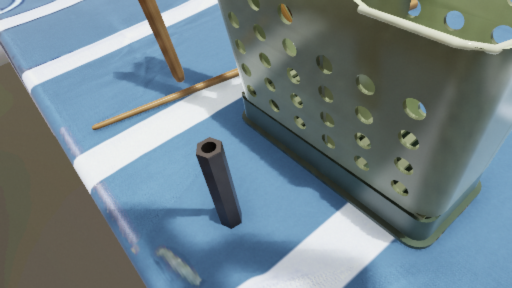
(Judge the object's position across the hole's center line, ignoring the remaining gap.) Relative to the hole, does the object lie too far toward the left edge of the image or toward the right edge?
It lies too far toward the left edge.
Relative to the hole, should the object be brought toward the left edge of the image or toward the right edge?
It should be brought toward the right edge.
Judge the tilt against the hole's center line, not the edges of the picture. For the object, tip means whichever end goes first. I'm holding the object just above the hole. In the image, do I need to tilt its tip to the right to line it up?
No
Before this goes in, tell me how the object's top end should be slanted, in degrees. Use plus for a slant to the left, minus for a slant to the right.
-3.6°
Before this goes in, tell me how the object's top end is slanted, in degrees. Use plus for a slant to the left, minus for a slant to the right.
+3.6°
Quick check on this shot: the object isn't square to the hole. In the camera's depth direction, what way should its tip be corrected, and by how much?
Toward the camera, 2.5°
